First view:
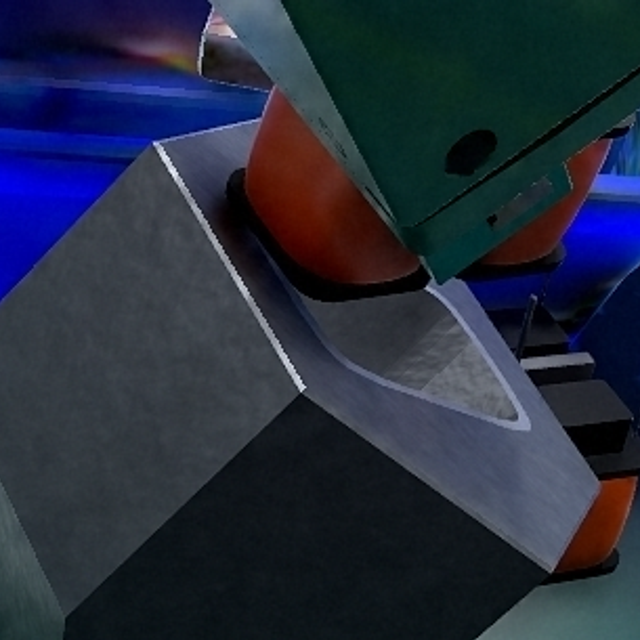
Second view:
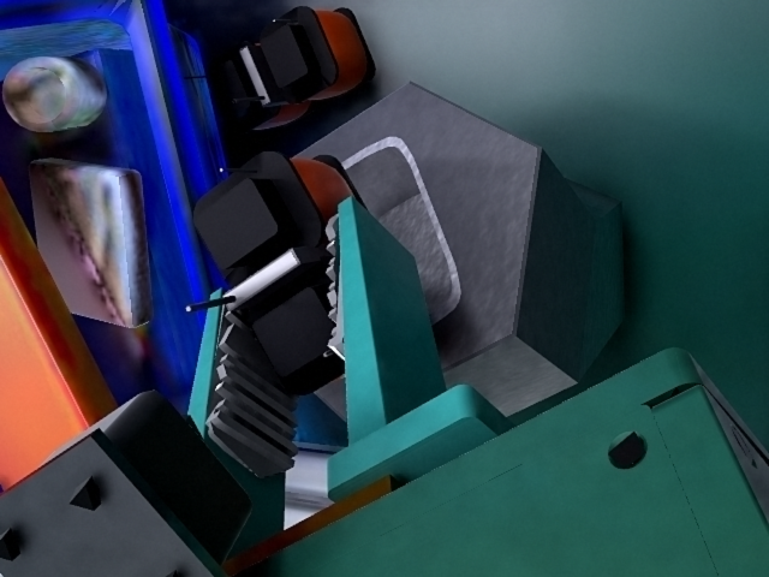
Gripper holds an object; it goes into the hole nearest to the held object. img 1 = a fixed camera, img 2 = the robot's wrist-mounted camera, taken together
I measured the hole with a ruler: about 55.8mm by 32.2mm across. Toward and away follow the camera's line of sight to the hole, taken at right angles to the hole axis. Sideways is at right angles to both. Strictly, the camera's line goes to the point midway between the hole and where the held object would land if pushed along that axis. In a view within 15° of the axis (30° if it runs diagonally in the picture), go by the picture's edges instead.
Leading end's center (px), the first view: (398, 225)
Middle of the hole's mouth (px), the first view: (396, 325)
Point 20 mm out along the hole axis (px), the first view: (484, 242)
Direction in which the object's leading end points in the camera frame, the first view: [-0.35, 0.72, 0.60]
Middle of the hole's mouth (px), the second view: (379, 241)
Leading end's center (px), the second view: (338, 263)
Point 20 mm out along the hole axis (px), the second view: (340, 212)
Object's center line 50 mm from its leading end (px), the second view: (235, 284)
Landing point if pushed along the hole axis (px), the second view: (362, 278)
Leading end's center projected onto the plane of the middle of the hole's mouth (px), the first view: (344, 278)
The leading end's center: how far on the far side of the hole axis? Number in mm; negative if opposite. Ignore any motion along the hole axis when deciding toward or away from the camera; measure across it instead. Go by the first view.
-2.2
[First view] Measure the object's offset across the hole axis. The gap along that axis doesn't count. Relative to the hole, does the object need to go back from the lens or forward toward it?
Back from the lens, 2.2 mm.
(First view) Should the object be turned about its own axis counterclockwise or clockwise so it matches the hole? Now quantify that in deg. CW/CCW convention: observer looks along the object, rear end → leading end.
Clockwise, 1°
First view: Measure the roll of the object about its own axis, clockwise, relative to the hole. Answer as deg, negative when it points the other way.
-1
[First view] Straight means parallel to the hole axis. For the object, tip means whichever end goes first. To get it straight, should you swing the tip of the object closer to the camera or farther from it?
closer
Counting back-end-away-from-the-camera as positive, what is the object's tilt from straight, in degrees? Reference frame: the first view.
-20 degrees
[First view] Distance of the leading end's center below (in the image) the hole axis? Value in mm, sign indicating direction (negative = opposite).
-11.2
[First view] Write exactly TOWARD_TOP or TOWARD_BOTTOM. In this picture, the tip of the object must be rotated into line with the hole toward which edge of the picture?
TOWARD_TOP
